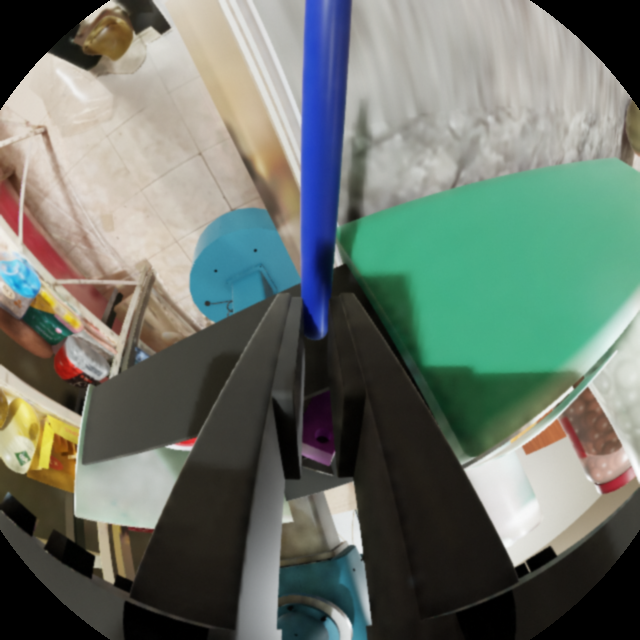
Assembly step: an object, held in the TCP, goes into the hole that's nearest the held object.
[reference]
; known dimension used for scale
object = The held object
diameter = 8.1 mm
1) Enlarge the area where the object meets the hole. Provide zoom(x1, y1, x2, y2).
zoom(220, 180, 530, 490)
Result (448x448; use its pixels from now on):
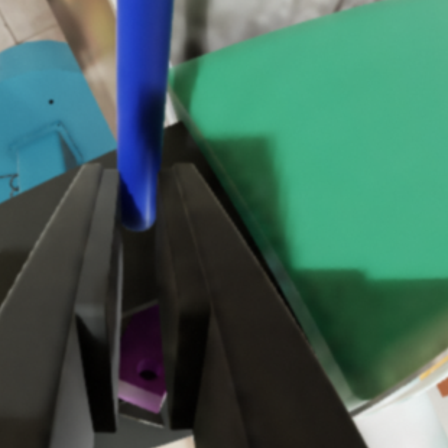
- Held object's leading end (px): [137, 221]
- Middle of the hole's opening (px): [148, 369]
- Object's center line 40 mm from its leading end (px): [143, 43]
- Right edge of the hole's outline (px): [160, 370]
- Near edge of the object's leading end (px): [135, 235]
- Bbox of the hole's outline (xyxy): [137, 358, 160, 380]
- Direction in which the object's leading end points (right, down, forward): [-0.04, 0.70, 0.72]
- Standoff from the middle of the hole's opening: 103 mm
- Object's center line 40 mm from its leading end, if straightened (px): [143, 44]
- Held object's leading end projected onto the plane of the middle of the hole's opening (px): [132, 374]
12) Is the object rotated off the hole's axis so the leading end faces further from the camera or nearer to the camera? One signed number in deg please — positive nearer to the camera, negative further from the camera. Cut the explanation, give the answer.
0
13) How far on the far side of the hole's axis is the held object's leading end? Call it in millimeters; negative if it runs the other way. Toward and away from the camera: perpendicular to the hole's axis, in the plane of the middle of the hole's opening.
-3
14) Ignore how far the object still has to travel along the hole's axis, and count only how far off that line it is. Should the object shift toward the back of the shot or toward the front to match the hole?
Toward the back
